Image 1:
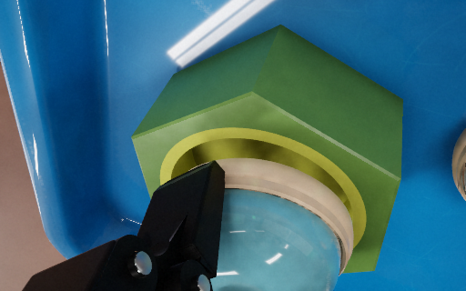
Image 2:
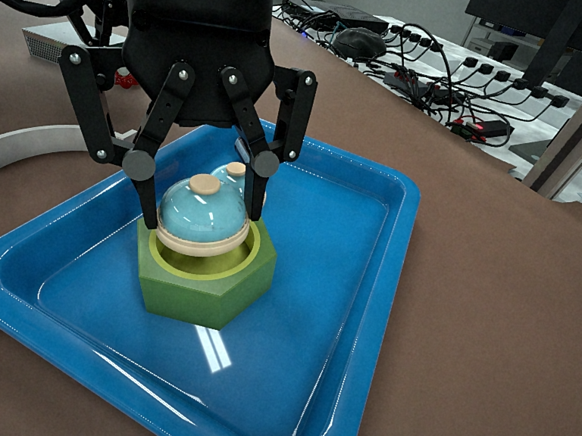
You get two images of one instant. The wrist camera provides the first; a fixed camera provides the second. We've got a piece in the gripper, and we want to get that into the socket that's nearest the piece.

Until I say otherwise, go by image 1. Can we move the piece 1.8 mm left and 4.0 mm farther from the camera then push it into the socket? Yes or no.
No. Tilt the piece's rear end 4° left, pivoting on its leading end. Then make that move, and slide it straight in.
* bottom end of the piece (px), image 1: (258, 220)
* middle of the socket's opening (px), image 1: (257, 207)
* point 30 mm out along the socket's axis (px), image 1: (235, 275)
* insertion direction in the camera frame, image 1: [0.28, -0.67, 0.68]
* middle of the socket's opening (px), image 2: (206, 236)
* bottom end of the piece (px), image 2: (203, 225)
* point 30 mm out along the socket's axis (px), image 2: (206, 206)
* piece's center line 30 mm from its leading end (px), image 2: (204, 192)
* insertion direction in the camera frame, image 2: [-0.17, 0.74, 0.66]
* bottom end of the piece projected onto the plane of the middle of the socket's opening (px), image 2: (203, 233)
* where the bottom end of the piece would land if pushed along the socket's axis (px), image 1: (263, 203)
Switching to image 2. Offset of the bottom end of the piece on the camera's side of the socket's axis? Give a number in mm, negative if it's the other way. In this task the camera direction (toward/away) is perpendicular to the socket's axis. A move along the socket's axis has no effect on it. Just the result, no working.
-3.8
